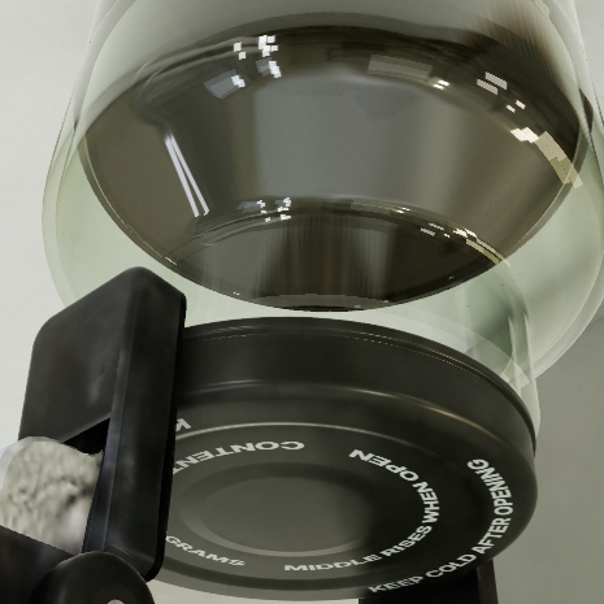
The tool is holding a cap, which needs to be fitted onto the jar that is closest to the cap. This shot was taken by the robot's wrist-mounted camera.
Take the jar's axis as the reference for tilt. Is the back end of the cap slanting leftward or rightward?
It slants rightward.
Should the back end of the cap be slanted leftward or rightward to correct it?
It should be slanted leftward.
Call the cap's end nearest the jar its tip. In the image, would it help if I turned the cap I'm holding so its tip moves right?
Yes
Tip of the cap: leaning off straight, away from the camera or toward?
Toward
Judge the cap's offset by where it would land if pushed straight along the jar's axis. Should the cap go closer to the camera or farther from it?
Closer
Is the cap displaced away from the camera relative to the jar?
Yes
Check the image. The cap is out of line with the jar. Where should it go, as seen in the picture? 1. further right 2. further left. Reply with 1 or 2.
1
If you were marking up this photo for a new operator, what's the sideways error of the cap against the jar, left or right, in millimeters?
Left, 4.0 mm
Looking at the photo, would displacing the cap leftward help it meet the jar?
No
